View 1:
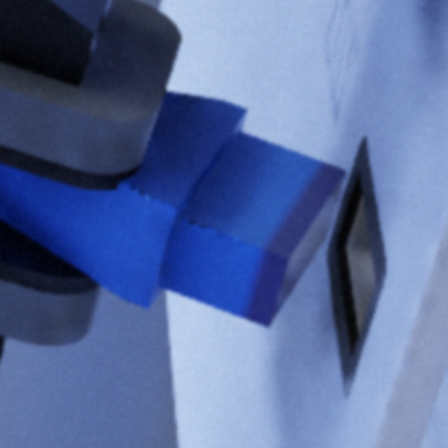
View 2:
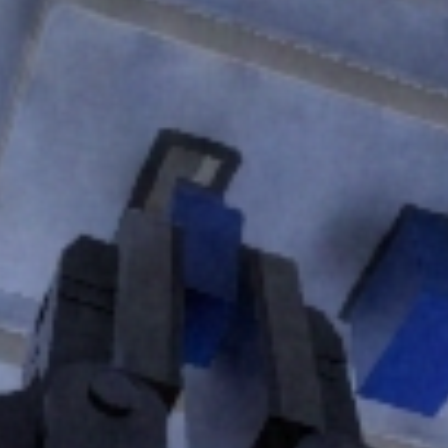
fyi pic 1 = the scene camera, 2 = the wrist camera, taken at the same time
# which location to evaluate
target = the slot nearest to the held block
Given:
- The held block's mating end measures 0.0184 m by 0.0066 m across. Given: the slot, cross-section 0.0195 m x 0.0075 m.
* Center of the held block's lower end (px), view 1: x=308, y=248
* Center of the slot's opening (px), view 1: x=355, y=262
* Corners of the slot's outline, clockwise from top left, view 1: x=359, y=167, x=376, y=282, x=351, y=360, x=335, y=243
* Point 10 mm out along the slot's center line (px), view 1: x=238, y=238
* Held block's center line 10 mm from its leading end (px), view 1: x=194, y=206
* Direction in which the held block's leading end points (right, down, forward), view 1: [0.93, 0.35, -0.15]
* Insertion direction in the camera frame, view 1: [0.97, 0.20, 0.15]
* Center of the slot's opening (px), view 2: x=173, y=205
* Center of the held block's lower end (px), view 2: x=177, y=243
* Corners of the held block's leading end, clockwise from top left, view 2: x=177, y=175, x=222, y=190, x=177, y=307, x=133, y=294
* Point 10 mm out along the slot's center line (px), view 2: x=169, y=253
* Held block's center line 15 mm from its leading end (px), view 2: x=183, y=288
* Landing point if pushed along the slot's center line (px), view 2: x=179, y=221
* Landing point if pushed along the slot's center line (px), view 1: x=363, y=259

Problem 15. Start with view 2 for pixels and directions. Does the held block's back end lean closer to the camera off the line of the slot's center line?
Yes

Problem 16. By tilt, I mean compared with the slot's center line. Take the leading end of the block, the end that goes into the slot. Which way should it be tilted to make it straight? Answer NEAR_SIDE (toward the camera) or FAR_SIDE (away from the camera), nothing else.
NEAR_SIDE

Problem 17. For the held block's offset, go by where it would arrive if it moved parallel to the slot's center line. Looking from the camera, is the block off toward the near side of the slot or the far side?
Far side

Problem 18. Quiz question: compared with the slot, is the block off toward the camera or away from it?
Away from it

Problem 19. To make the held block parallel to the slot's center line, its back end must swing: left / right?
Left

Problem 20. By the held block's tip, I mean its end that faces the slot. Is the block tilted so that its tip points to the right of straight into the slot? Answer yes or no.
no

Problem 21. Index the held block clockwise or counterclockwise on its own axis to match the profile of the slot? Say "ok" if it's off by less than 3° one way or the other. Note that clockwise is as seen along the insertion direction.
ok
